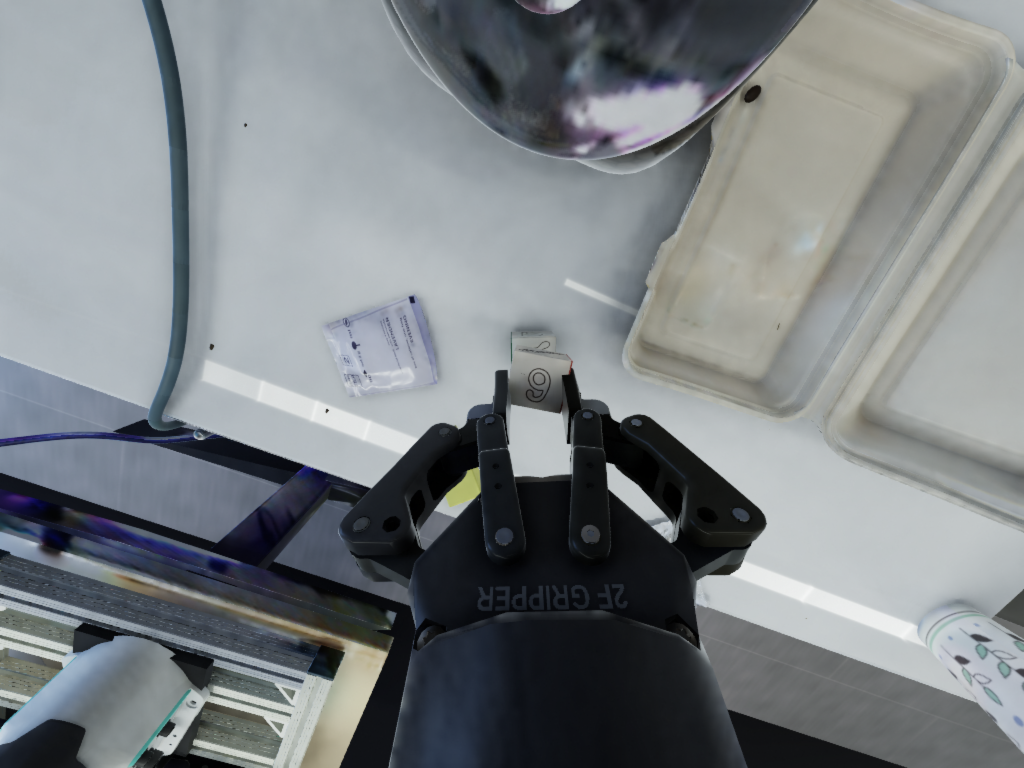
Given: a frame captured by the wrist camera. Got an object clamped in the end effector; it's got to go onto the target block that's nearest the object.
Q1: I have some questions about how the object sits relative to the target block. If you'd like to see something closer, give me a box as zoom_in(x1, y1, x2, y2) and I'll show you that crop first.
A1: zoom_in(480, 320, 580, 420)
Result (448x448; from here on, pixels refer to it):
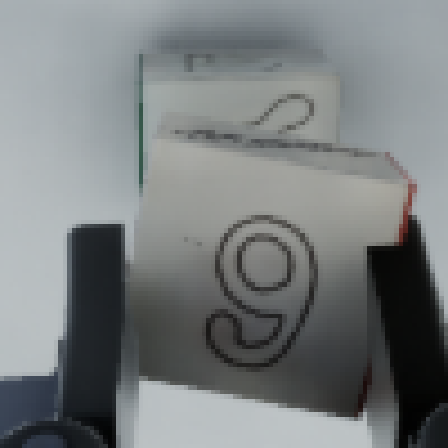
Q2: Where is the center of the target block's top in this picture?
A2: [239, 172]
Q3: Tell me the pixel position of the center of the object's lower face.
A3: [252, 236]
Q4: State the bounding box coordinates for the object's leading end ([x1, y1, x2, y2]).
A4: [120, 108, 389, 361]
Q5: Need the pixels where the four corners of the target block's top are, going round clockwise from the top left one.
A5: [135, 78], [342, 73], [340, 262], [140, 266]
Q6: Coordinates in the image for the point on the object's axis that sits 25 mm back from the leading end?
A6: [260, 271]
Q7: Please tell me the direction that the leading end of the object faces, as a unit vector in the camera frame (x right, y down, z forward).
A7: [0.03, -0.20, 0.98]
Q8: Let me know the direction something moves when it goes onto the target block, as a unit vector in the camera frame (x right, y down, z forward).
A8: [0.02, -0.29, 0.96]
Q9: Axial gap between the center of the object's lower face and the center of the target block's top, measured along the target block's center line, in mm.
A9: Hard to tell when looking along the axis: probably 17 to 43 mm. A look from the side would help.
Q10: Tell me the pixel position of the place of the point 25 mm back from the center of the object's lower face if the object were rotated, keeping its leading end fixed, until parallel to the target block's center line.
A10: [263, 292]
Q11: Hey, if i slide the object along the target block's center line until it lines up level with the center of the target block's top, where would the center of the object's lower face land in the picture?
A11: [241, 176]
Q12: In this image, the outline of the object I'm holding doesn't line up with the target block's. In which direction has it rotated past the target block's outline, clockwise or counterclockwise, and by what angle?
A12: Clockwise, 12.2°.
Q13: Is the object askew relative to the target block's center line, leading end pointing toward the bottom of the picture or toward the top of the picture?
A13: down
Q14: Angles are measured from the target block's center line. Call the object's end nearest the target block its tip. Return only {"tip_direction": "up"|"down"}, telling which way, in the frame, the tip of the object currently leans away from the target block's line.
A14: {"tip_direction": "down"}
